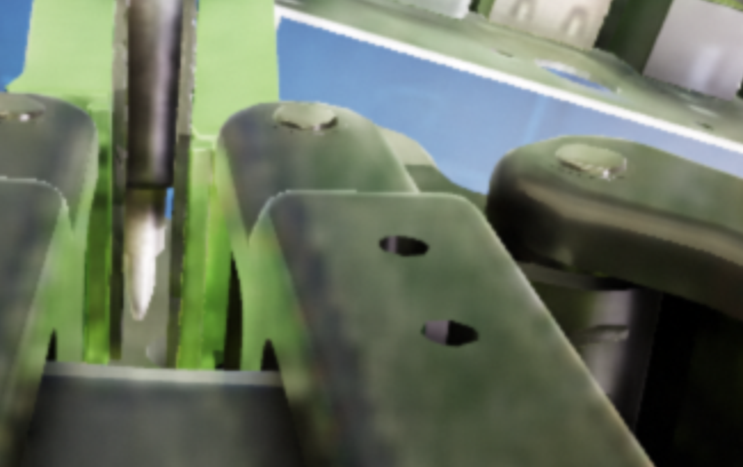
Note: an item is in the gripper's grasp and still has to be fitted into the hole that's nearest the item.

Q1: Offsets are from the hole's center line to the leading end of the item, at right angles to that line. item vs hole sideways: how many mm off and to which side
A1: 5.8 mm, left

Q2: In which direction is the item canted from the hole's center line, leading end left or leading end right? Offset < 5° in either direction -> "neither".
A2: neither

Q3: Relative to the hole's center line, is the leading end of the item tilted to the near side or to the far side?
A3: near side

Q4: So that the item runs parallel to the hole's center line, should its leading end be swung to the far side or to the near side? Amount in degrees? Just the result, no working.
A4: 7.1° to the far side

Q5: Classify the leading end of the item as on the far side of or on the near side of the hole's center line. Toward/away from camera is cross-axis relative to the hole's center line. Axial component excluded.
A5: far side
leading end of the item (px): (138, 318)
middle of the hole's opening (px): (194, 353)
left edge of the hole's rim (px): (146, 350)
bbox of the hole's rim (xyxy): [146, 332, 242, 376]
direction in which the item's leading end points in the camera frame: [-0.04, 0.97, 0.22]
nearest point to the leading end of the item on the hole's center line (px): (194, 343)
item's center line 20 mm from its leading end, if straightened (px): (148, 129)
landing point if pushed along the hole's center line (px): (137, 328)
